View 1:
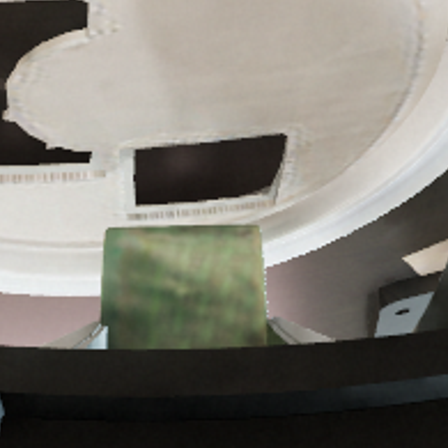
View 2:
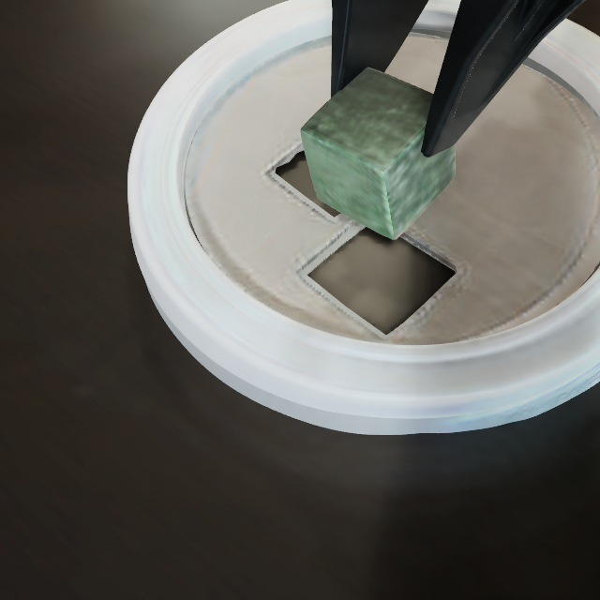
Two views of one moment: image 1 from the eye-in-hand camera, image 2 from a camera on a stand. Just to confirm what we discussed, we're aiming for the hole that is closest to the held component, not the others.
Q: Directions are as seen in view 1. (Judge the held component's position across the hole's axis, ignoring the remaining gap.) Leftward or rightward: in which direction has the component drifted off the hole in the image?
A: Leftward

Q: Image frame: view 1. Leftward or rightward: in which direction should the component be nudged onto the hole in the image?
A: Rightward

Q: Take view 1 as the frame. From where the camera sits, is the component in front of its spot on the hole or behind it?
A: in front

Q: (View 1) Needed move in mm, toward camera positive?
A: -12.3 mm

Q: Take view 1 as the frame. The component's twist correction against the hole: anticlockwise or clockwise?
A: The twist correction is clockwise.

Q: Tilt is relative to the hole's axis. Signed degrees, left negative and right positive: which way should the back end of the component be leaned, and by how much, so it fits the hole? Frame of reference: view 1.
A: +6°

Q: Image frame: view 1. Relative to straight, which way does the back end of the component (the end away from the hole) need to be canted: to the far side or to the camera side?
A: Camera side

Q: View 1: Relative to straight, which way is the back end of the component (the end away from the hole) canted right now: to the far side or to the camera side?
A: Far side

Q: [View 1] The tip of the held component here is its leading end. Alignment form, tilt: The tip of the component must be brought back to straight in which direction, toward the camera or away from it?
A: The tip must be brought back 5° away from the camera.
